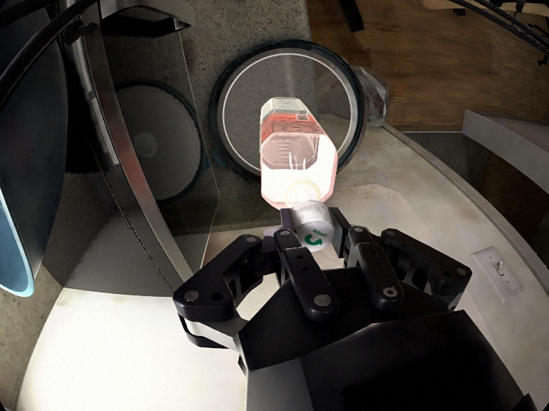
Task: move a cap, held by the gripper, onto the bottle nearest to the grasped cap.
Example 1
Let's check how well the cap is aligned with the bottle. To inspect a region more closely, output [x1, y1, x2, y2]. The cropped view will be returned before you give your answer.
[250, 160, 350, 260]
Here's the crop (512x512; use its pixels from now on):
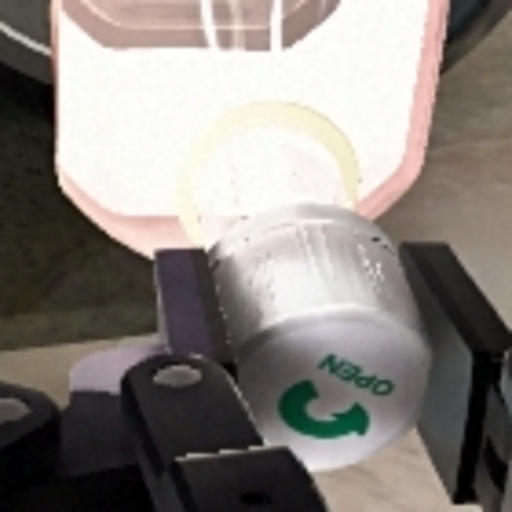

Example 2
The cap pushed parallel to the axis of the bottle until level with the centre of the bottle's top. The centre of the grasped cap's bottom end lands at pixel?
(284, 240)

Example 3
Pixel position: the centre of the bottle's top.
(288, 261)

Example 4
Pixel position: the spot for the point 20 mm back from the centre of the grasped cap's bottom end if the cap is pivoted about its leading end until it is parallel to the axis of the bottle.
(316, 381)

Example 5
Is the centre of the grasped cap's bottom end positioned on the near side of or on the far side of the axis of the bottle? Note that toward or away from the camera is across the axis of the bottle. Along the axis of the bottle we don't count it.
Near side

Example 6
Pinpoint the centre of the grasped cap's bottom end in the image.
(295, 289)

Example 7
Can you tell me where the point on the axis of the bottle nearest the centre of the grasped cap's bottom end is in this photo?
(299, 310)

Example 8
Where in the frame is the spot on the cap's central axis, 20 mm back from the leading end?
(317, 381)

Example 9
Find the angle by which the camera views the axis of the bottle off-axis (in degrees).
38°
